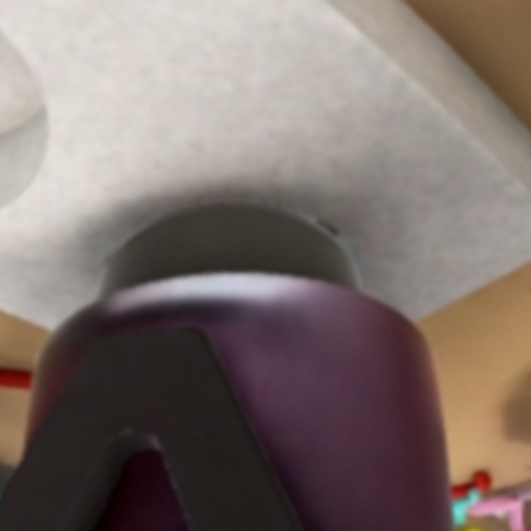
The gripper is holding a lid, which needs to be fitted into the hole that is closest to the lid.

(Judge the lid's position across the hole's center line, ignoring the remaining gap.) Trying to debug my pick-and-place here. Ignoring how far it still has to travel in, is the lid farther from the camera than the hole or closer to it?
Closer
